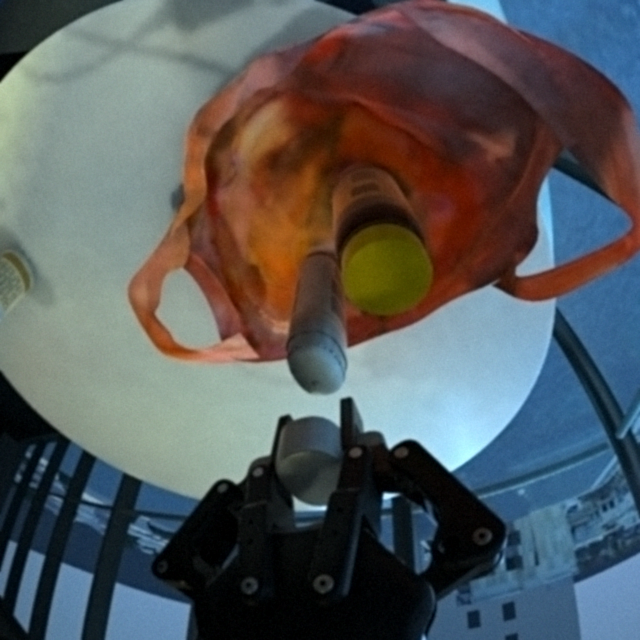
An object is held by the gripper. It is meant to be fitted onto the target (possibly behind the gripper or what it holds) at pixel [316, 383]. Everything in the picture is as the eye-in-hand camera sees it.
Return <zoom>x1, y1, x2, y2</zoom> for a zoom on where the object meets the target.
<zoom>230, 370, 390, 530</zoom>
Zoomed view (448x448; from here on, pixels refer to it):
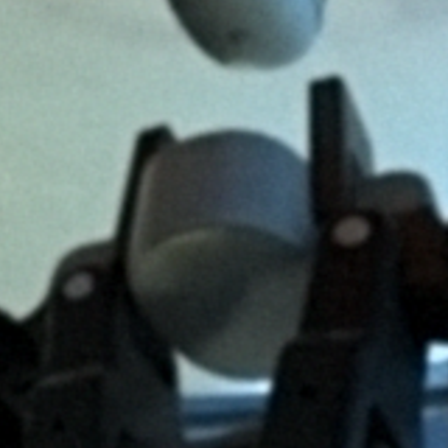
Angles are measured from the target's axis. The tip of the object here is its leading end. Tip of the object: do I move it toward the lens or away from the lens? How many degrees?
Toward the lens, 17°
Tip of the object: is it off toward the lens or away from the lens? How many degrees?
Away from the lens, 17°
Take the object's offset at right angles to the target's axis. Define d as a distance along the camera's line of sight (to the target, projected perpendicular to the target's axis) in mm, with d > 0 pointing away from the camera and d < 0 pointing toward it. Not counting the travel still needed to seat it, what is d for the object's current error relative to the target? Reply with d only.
8
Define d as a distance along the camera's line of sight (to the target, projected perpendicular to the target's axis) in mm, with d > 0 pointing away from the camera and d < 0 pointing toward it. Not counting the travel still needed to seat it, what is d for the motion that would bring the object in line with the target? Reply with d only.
-8
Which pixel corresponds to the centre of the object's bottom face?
[245, 221]
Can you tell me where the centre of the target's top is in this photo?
[240, 38]
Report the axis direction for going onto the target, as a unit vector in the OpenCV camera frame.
[0.03, -0.64, 0.76]
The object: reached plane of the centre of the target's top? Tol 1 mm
no
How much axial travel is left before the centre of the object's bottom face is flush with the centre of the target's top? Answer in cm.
3.5 cm
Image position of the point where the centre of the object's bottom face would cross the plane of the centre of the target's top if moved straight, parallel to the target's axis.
[252, 65]
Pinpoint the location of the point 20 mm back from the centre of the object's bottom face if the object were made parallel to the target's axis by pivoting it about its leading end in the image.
[241, 325]
